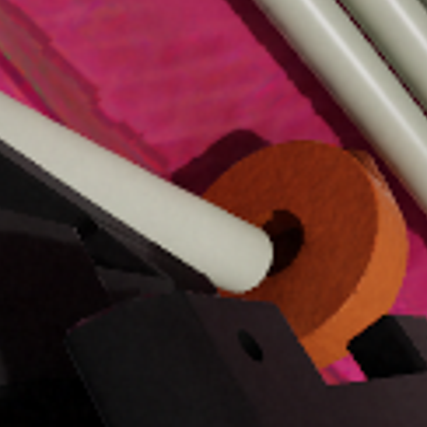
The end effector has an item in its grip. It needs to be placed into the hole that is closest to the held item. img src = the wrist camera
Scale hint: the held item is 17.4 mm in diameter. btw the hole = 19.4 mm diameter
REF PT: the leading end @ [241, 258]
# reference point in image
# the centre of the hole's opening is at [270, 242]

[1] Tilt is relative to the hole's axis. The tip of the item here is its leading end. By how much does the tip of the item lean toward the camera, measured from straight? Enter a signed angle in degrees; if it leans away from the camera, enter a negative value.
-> -5°
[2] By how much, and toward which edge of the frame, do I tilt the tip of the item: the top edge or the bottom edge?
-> 7° toward the bottom edge
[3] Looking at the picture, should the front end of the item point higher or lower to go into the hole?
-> lower
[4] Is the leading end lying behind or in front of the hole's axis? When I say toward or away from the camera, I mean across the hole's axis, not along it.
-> in front
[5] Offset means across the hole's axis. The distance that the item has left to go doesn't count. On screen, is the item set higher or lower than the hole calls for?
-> lower
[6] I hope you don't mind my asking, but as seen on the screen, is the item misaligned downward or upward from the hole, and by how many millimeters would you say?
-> Downward, 7.7 mm
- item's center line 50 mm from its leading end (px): [117, 201]
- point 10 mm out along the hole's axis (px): [251, 227]
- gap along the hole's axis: 0.0093 m
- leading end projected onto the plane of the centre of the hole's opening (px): [259, 272]
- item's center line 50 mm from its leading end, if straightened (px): [122, 168]
